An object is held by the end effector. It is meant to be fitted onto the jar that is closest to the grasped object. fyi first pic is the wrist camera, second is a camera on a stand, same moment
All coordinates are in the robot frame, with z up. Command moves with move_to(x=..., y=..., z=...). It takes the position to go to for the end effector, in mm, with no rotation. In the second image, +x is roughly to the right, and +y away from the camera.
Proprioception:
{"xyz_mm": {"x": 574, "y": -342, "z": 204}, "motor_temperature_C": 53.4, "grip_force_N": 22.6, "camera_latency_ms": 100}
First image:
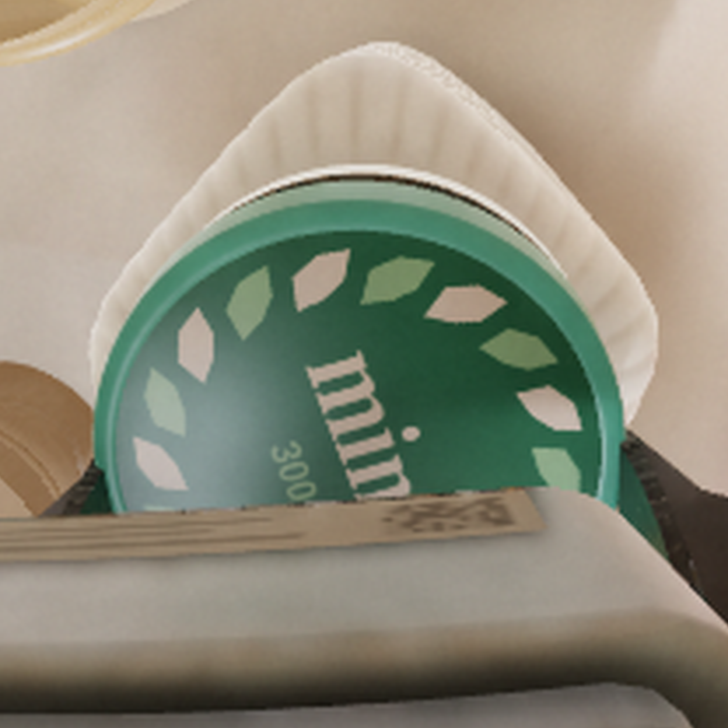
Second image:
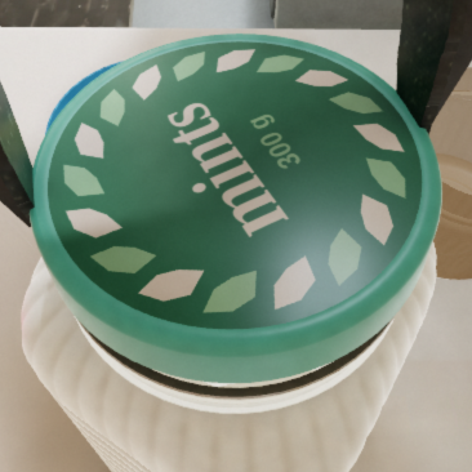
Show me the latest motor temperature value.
53.4 C
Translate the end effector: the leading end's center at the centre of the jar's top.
move_to(x=574, y=-343, z=198)
